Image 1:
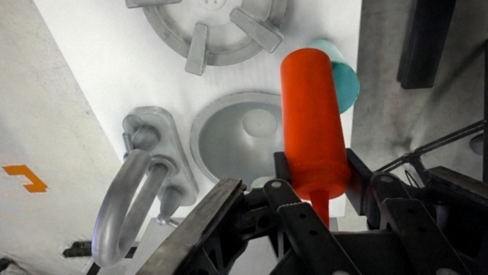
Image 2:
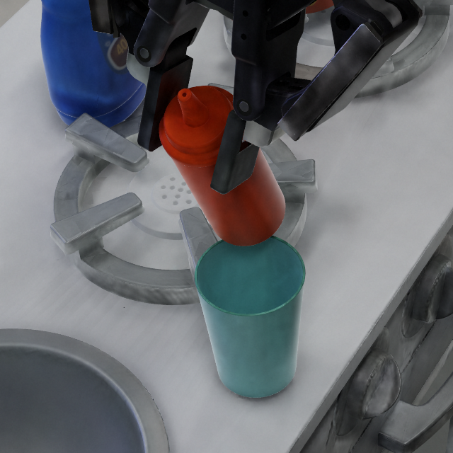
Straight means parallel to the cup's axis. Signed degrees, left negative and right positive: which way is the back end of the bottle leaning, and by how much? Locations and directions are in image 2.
-11°

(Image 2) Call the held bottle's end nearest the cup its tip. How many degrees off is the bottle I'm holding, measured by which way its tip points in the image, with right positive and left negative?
11°

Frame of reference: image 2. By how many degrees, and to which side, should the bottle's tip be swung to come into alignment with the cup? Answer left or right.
11 degrees, left

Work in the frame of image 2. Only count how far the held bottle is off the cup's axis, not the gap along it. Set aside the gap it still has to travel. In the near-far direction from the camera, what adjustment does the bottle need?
Move it nearer the camera.

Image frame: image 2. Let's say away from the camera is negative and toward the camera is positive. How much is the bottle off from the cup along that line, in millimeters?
-29.6 mm

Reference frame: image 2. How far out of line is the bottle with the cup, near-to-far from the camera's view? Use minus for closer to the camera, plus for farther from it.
+29.6 mm

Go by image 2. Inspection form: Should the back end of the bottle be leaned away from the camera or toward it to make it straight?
The back end should be leaned 19° away from the camera.
